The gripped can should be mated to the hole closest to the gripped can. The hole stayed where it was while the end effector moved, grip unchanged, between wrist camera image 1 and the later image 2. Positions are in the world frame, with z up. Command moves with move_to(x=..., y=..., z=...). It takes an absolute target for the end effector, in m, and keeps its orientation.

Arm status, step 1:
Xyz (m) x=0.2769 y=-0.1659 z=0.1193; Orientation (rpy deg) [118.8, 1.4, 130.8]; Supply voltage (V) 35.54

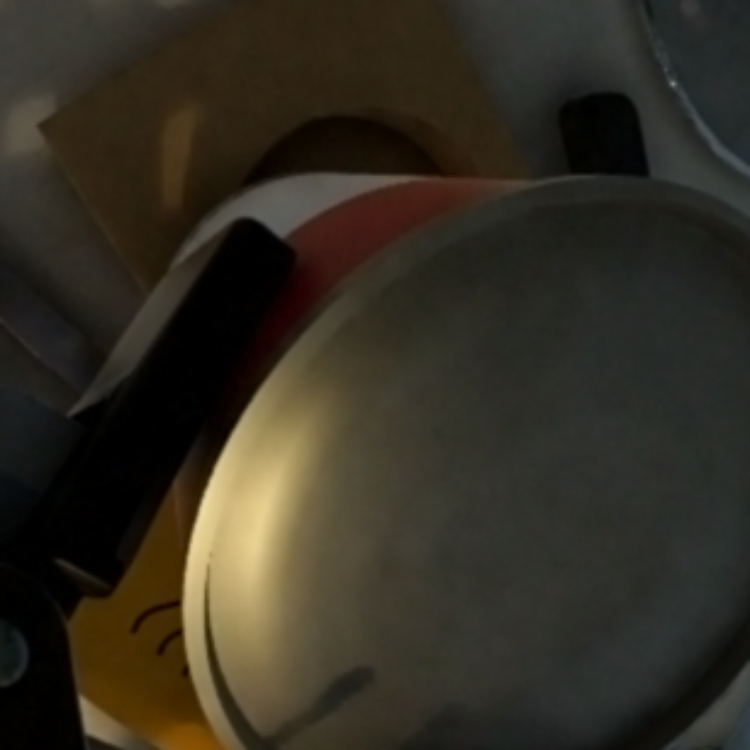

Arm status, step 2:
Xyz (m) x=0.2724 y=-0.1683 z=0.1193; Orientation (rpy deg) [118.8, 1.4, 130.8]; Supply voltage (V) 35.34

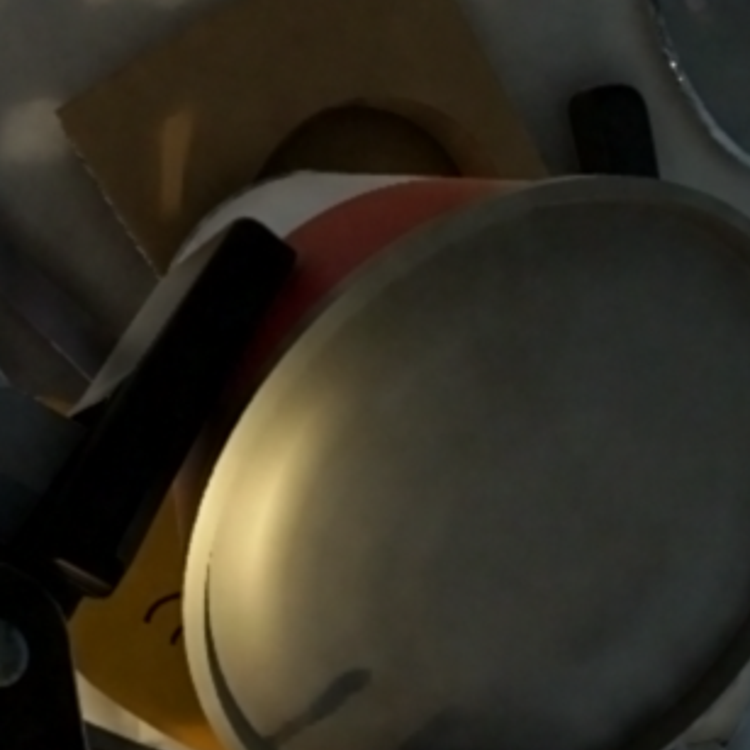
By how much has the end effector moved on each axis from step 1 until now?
x=-0.0045 y=-0.0024 z=0.0000

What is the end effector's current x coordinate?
0.2724 m
